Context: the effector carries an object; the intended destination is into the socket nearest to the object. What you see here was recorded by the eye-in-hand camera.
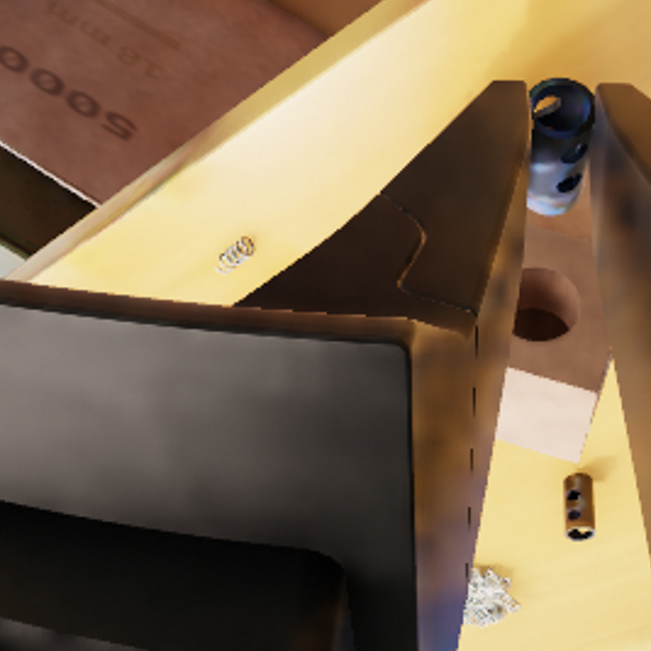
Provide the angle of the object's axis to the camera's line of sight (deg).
31°
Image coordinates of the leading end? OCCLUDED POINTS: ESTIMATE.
(549, 188)
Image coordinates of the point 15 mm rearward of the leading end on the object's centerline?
(559, 122)
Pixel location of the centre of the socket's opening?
(537, 303)
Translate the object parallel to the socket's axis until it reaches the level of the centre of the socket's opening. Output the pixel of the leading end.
(542, 250)
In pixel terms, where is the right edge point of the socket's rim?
(581, 308)
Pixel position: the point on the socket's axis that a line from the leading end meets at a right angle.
(544, 244)
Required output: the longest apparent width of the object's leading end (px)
66 px
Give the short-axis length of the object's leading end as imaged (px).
56 px
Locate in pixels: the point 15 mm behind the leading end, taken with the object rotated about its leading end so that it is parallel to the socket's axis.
(558, 107)
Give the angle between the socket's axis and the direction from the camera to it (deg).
32°
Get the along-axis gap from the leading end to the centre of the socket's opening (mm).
13.9 mm
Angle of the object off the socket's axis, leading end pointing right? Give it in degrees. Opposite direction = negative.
-1
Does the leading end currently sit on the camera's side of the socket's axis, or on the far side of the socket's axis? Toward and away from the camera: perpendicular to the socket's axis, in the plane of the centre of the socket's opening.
far side
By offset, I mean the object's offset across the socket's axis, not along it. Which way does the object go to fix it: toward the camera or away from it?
Toward the camera, 8.9 mm.
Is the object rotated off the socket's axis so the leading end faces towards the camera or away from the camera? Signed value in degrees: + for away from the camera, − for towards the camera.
+8
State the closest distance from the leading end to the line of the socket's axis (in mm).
8.9 mm
